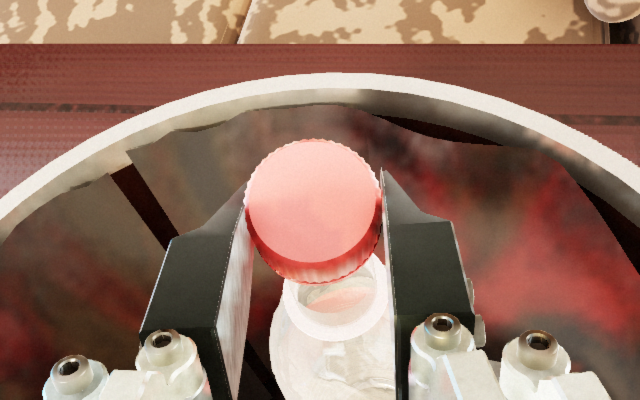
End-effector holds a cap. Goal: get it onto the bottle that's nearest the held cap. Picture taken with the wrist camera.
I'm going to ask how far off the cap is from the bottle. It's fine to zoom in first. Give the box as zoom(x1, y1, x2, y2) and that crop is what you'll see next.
zoom(190, 110, 480, 400)
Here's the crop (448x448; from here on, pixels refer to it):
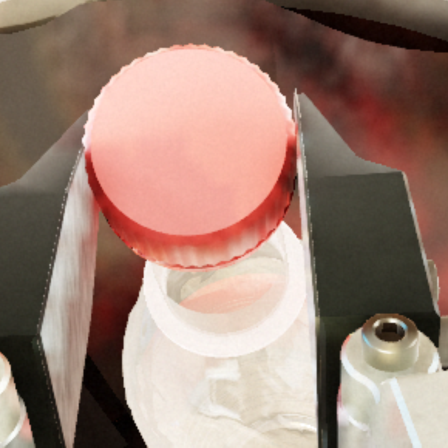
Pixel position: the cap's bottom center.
x=196, y=175
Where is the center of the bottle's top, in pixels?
x=224, y=274
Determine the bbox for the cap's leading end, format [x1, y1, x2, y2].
[98, 83, 294, 272]
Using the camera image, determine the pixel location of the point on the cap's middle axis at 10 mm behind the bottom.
x=191, y=155
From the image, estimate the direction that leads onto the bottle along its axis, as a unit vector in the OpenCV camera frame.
[0.14, 0.53, 0.83]
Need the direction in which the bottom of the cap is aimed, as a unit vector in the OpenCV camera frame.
[0.06, 0.32, 0.95]
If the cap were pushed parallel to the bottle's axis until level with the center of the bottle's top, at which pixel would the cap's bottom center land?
x=230, y=292
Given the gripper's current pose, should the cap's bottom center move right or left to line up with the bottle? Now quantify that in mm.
0 mm
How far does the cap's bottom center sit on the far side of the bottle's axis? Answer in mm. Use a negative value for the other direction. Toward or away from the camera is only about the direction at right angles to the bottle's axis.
-4
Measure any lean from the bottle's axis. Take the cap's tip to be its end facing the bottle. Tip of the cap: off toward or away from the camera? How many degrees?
Away, 15°
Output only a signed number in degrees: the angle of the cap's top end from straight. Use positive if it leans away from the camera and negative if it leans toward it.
-15
